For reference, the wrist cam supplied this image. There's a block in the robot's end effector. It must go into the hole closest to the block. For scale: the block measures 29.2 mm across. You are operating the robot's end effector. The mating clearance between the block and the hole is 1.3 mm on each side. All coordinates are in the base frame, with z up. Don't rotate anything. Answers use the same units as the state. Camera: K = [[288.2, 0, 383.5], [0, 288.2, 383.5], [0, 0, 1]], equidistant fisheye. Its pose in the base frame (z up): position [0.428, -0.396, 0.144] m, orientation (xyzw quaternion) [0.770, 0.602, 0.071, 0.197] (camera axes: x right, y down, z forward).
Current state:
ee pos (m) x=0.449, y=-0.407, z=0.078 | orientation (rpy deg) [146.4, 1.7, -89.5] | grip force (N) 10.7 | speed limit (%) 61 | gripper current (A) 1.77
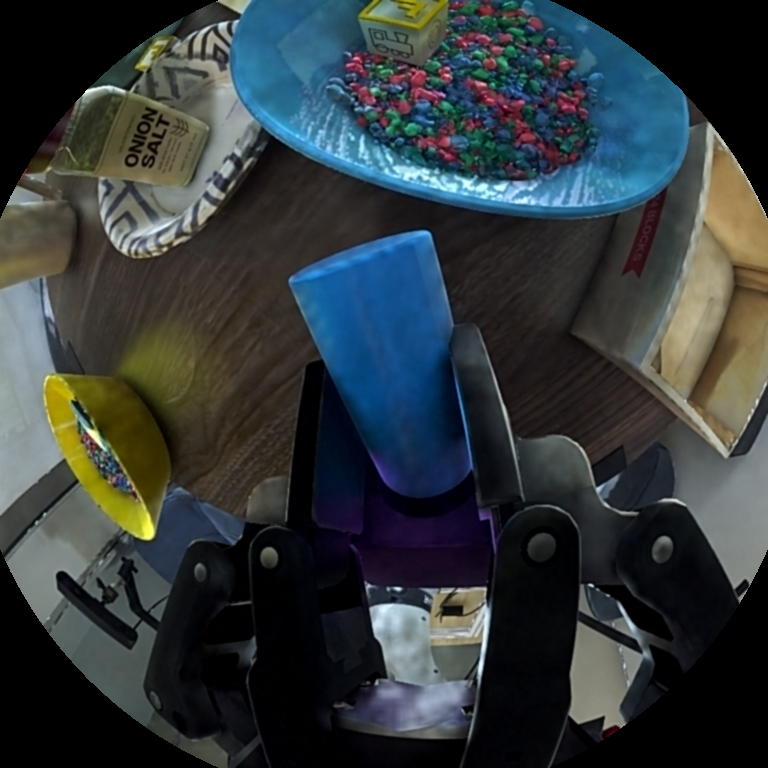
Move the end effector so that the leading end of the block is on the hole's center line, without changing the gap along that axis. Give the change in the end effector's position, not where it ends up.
x=0.001, y=0.000, z=0.003

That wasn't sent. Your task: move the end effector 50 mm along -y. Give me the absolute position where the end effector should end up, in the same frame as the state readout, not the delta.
x=0.449, y=-0.457, z=0.078

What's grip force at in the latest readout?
10.7 N
